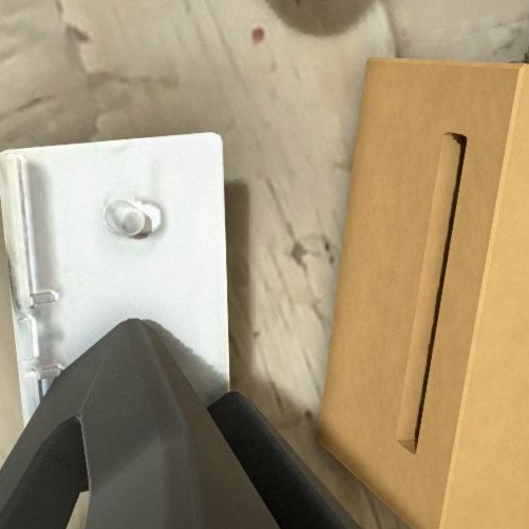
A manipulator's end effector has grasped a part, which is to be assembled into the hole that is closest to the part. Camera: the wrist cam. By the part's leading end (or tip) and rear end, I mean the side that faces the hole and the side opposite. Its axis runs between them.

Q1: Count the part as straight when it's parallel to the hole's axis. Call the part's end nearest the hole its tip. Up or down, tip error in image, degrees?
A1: Up 8°

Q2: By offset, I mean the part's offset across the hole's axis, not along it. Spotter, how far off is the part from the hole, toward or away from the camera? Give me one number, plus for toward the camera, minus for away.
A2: +4.3 mm

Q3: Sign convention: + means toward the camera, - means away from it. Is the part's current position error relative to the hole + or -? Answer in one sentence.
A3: The error is +.
